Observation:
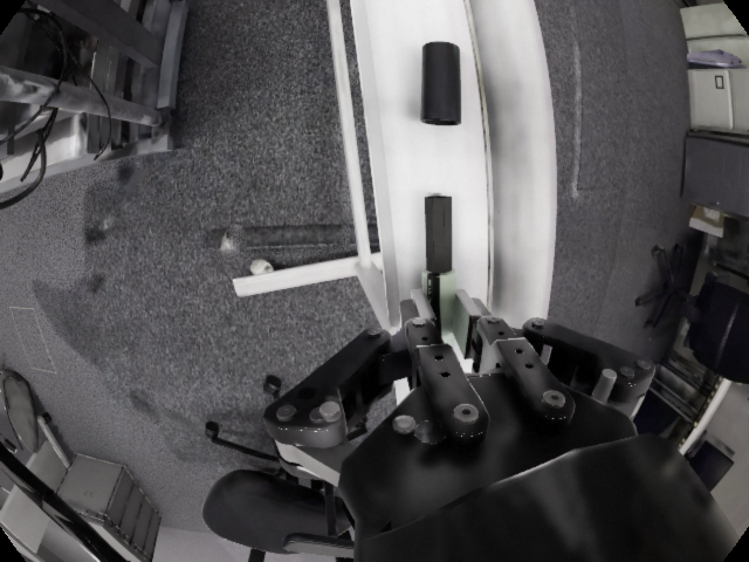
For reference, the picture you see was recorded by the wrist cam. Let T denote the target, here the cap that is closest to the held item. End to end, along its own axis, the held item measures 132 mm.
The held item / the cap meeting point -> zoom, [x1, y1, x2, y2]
[270, 90, 530, 350]
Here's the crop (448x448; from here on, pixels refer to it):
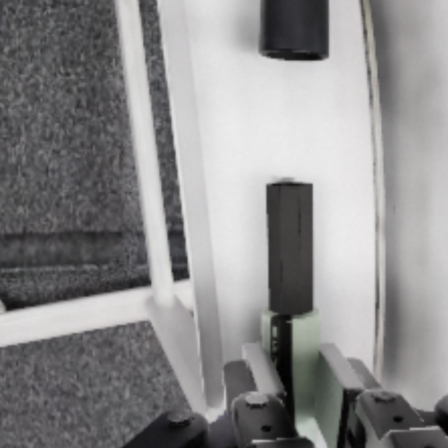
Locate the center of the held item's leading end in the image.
(289, 183)
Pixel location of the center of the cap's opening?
(293, 56)
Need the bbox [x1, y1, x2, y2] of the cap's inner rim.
[265, 51, 322, 60]
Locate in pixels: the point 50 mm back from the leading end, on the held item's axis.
(291, 352)
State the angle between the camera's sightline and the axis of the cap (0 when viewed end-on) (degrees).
81°
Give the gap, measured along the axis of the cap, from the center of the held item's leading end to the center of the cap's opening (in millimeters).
36 mm
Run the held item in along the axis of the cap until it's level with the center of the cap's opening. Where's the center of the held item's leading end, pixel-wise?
(293, 57)
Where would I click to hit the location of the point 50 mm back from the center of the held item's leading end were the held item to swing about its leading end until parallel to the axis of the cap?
(277, 351)
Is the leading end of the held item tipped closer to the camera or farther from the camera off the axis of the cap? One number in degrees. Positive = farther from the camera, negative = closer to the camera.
0
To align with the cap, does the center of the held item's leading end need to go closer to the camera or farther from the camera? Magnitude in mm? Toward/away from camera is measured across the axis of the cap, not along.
Unclear from this view: probably between 6 mm closer and 8 mm farther. A closer look or another angle would help.
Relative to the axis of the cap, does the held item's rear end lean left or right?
Right
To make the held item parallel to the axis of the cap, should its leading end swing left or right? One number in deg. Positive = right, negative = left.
+5
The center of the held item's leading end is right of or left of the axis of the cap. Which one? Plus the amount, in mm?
0 mm
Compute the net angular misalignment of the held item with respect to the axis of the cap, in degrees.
5°
